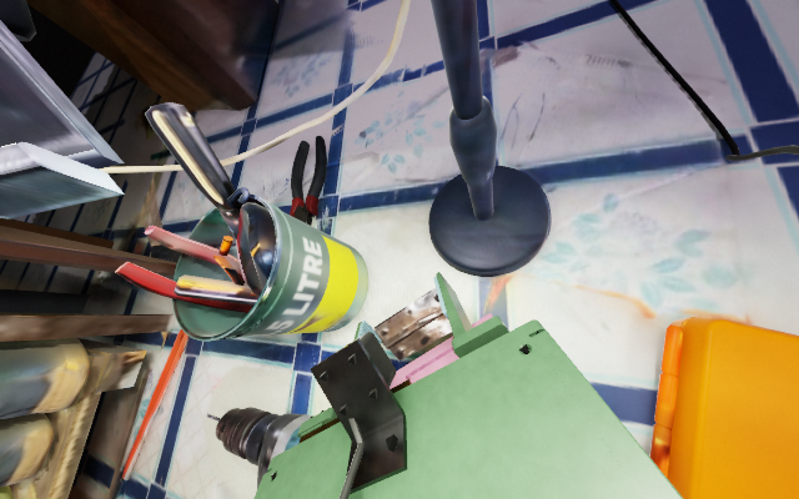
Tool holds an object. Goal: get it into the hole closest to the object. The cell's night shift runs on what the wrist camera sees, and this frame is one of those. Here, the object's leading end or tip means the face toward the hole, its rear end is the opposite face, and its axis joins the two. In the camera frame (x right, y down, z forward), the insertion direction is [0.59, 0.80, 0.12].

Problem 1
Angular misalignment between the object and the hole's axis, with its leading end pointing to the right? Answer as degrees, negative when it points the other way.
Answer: -1
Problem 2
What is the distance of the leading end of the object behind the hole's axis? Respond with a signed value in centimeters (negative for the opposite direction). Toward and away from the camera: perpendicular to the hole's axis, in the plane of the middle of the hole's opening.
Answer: 0.77
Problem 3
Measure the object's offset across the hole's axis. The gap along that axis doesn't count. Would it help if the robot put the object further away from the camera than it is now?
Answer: No
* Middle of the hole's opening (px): (442, 354)
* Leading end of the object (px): (432, 342)
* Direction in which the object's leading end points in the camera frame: [0.58, 0.81, 0.09]
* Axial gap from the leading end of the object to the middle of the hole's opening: 0.95 cm
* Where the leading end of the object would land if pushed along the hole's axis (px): (439, 350)
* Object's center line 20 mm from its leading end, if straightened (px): (419, 324)
